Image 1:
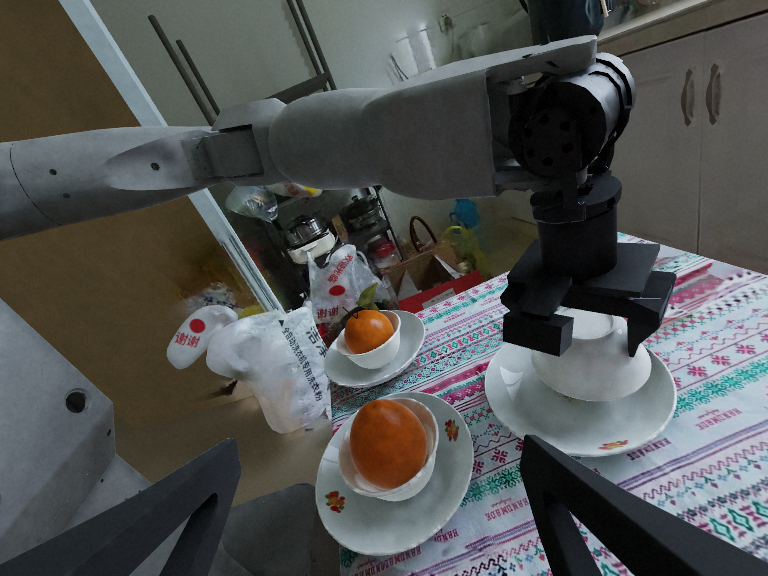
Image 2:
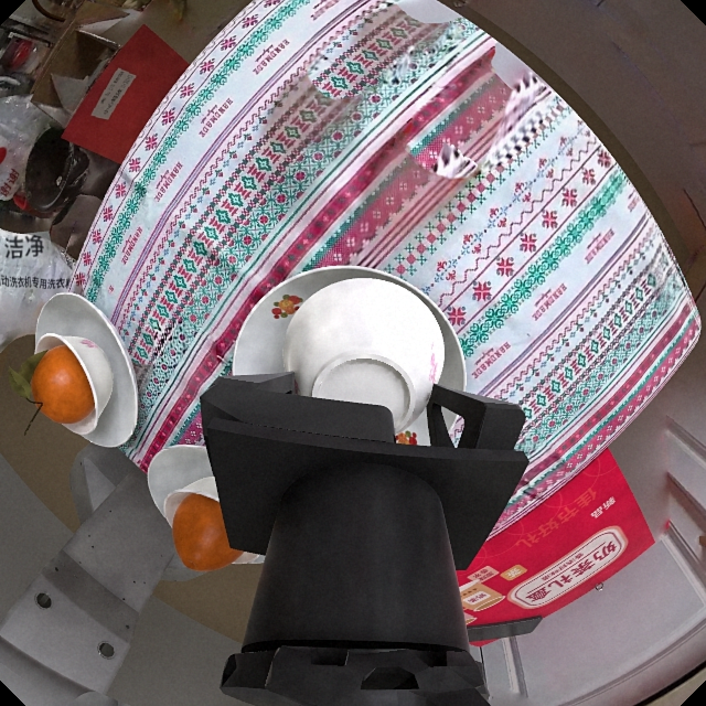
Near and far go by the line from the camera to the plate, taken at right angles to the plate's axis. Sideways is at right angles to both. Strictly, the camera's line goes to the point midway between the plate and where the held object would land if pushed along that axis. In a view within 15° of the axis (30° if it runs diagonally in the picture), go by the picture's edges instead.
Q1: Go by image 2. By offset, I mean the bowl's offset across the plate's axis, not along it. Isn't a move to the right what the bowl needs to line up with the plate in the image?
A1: No
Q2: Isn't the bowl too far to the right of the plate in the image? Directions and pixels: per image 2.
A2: Yes
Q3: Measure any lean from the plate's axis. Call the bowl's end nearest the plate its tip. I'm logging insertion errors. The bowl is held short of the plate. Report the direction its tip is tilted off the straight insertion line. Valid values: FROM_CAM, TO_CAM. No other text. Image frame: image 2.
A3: TO_CAM
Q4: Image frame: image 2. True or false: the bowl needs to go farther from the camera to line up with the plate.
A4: True
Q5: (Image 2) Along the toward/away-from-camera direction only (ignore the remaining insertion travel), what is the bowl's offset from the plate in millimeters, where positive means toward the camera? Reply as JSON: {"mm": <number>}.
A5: {"mm": 28.9}
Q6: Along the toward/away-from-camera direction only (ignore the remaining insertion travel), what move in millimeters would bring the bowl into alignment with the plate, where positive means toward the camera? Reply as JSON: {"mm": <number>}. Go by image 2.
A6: {"mm": -28.9}
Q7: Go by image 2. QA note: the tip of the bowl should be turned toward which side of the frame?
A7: Right
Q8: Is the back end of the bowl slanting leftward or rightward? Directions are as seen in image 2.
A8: It slants rightward.
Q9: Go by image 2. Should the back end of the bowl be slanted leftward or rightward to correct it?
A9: It should be slanted leftward.
